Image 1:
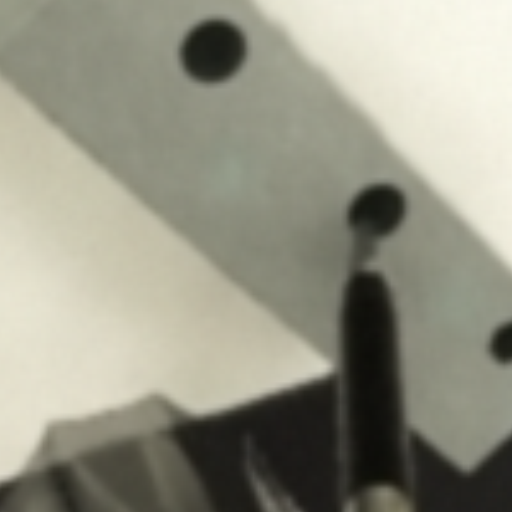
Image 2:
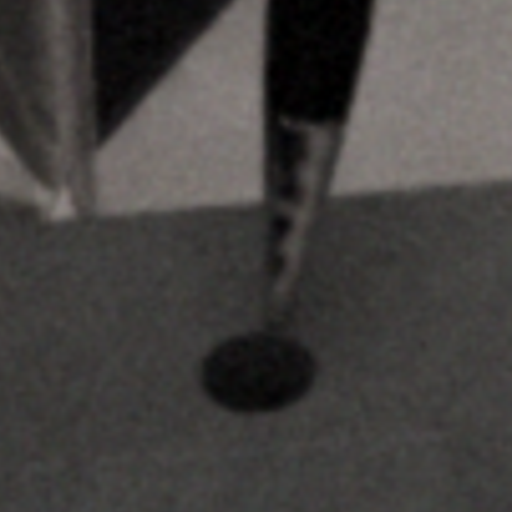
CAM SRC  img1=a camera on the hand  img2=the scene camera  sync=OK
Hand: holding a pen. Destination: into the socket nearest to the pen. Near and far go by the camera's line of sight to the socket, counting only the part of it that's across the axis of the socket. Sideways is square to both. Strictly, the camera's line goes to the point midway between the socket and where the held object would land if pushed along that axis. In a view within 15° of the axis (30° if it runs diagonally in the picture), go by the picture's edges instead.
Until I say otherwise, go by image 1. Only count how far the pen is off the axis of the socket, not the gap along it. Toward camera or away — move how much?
1.7 mm away from the camera.
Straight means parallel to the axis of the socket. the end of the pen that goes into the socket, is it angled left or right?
right
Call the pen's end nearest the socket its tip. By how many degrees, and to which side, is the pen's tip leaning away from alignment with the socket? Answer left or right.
17 degrees, right
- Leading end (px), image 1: [363, 222]
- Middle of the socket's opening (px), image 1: [376, 211]
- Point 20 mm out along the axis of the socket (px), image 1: [425, 272]
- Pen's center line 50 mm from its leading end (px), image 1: [373, 417]
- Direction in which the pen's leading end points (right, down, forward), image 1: [-0.05, -0.40, 0.91]
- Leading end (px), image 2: [278, 327]
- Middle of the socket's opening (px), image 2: [258, 371]
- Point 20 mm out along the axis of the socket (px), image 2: [241, 188]
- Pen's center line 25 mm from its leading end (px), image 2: [313, 52]
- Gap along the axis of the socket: 2.6 mm
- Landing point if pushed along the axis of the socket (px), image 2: [279, 350]
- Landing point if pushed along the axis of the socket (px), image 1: [358, 215]
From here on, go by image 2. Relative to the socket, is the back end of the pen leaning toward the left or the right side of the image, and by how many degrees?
Toward the right side, 11 degrees
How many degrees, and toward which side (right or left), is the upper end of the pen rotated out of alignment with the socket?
11° to the right
